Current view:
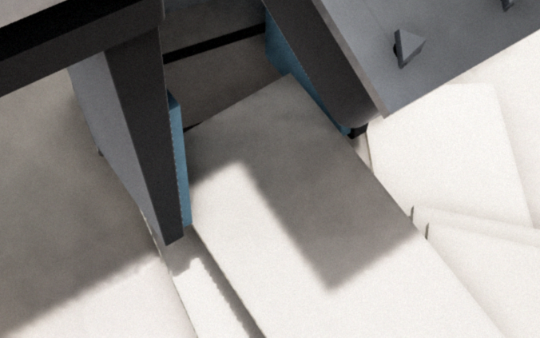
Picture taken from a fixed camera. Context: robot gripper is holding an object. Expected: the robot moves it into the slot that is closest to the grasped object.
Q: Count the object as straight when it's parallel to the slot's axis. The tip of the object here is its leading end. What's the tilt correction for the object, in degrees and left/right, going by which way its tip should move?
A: 8° right
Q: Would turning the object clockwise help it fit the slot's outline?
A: Yes.
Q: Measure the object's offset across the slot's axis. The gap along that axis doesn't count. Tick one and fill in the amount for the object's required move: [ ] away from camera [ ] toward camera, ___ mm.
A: Toward camera, 3.3 mm
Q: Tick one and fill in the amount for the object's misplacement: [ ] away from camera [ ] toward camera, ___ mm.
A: Away from camera, 3.3 mm
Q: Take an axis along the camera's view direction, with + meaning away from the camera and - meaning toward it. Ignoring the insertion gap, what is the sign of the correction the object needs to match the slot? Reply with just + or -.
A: -
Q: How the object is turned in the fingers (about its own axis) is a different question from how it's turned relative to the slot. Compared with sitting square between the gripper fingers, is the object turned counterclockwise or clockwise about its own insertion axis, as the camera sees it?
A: Counterclockwise
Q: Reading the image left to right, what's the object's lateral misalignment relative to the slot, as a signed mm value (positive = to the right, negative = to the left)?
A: -4.0 mm
